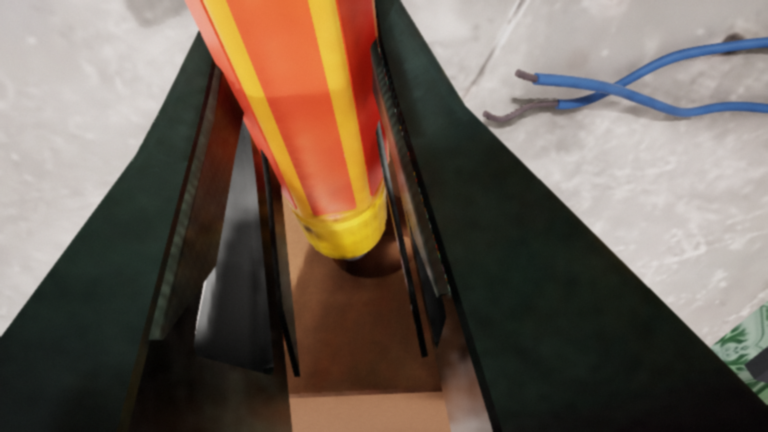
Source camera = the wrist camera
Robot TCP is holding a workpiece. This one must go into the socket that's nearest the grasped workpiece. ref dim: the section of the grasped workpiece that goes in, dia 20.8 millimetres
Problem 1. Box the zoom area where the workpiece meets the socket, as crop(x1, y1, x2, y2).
crop(190, 0, 580, 390)
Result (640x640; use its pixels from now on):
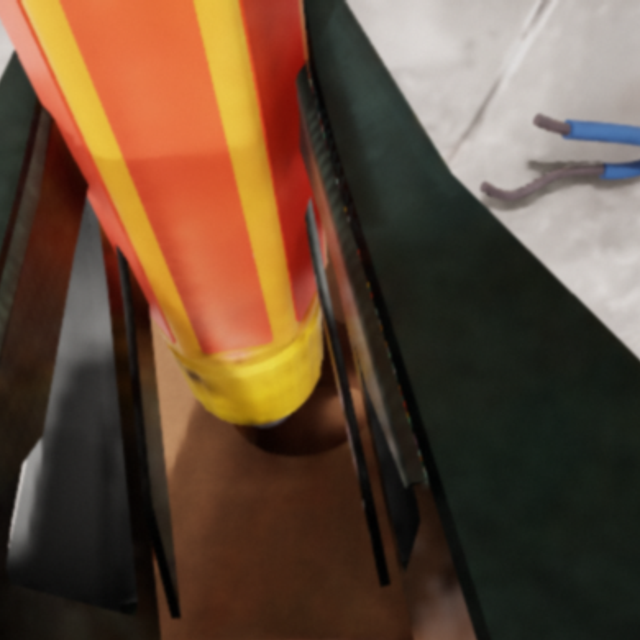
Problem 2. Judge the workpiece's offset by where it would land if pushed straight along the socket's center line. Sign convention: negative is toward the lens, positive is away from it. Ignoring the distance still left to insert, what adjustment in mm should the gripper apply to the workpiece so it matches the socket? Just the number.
1.3
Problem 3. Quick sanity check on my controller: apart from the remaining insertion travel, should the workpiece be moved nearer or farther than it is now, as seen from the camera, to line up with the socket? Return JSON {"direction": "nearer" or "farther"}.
{"direction": "farther"}
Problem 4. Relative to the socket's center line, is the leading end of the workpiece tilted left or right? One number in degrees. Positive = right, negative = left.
-3
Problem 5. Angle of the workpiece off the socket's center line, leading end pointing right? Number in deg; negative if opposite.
-3
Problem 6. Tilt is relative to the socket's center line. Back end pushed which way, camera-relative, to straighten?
Away from the camera.
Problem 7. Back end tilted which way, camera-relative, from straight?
Toward the camera.
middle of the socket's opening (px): (304, 383)
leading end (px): (266, 400)
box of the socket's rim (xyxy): [226, 318, 384, 456]
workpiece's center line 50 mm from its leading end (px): (213, 223)
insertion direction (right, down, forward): [0.16, 0.56, 0.81]
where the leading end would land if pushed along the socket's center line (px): (267, 403)
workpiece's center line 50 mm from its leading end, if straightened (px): (177, 177)
